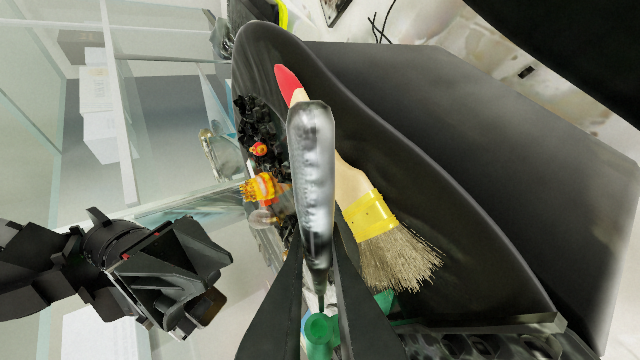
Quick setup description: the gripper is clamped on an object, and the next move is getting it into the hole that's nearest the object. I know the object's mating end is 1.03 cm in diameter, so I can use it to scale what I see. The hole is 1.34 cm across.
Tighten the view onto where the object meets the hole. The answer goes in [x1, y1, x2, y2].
[270, 260, 370, 360]
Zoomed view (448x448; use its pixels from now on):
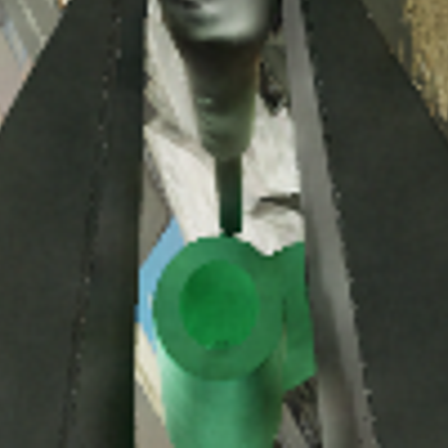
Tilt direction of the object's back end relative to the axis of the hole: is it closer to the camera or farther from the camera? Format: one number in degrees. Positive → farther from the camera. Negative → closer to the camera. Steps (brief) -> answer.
If it were straight, the object would be seen about 28° from end-on
It's seen about 34° from end-on
Its back end leans 34 - 28 = 6° farther from the camera, so its leading end points closer to the camera
=> 6
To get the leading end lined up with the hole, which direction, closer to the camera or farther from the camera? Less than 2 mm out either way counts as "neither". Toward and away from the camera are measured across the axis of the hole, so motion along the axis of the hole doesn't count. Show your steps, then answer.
Leading end at [231, 224], hole at [218, 303]
Gap along the axis ≈ 3.8 mm
Pushed straight in, it lands at [231, 236]
Its miss has a component of 66.2 px farther from the camera
Scale that way ≈ 6.31 px/mm
Offset = 66.2 / 6.31 = 10.5 mm
=> Closer
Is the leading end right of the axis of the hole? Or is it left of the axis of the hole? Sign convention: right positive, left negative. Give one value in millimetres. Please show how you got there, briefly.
Leading end at [231, 224], hole at [218, 303]
Gap along the axis ≈ 3.8 mm
Pushed straight in, it lands at [231, 236]
Its miss has a component of 14.9 px right
Scale that way ≈ 5.82 px/mm
Offset = 14.9 / 5.82 = 2.6 mm
=> 2.6
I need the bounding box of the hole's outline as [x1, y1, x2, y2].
[179, 260, 258, 349]
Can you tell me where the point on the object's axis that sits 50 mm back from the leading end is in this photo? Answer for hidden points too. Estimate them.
[218, 11]
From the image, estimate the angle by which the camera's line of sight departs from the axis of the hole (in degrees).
25 degrees
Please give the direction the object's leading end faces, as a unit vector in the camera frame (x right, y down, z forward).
[0.04, 0.91, 0.41]
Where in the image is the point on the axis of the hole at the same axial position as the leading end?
[218, 291]
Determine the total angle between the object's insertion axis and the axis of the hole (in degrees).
6 degrees
